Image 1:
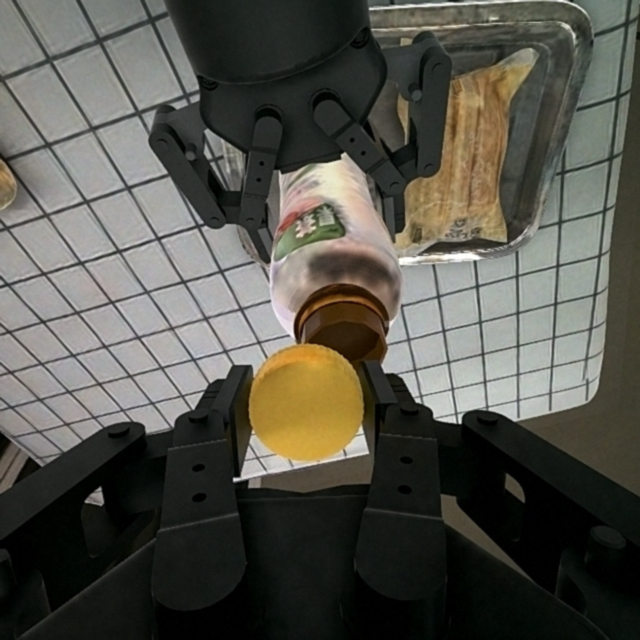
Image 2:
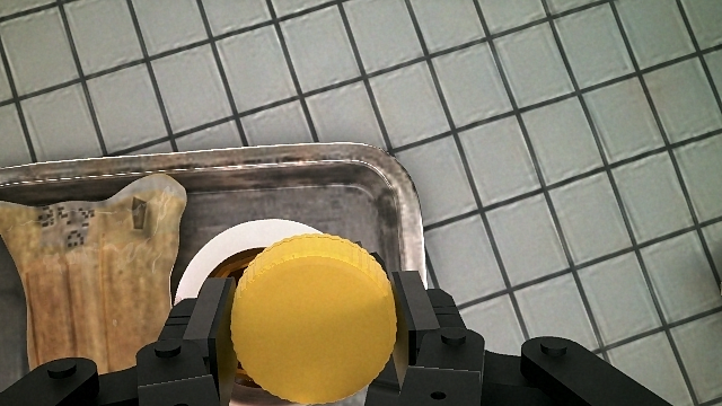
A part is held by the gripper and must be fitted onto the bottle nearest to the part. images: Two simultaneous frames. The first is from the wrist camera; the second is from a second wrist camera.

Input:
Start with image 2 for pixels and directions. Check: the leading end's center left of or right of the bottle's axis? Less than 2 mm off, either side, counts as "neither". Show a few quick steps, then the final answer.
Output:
Leading end at (314, 309), bottle at (258, 318)
Gap along the axis ≈ 19.7 mm
Pushed straight on, it lands at (316, 307)
Its miss has a component of 57.2 px right
Scale that way ≈ 3.69 px/mm
Offset = 57.2 / 3.69 = 15.5 mm
=> Right

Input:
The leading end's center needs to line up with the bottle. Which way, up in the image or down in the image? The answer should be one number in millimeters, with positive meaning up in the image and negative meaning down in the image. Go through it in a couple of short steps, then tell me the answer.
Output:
Leading end at (314, 309), bottle at (258, 318)
Gap along the axis ≈ 19.7 mm
Pushed straight on, it lands at (316, 307)
Its miss has a component of 10.7 px up in the image
Scale that way ≈ 3.72 px/mm
Offset = 10.7 / 3.72 = 2.9 mm
=> -2.9

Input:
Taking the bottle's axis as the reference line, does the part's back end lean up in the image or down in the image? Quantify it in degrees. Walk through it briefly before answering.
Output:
Leading end at (314, 309)
10 mm back along its center line: (314, 326)
If it were straight, that would be at (313, 309)
The difference has a component of 16.2 px down in the image
At about 4.31 px/mm, that's 16.2 / 4.31 = 3.8 mm
Its back end leans asin(3.8 / 10) = 22° that way, so its leading end points up in the image
=> Down, 22°
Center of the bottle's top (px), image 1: (344, 352)
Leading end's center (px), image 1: (306, 395)
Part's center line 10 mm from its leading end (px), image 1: (306, 408)
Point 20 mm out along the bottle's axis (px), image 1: (349, 389)
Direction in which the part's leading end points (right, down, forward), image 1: [-0.03, -0.27, 0.96]
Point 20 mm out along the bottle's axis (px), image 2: (251, 320)
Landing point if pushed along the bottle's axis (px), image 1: (305, 357)
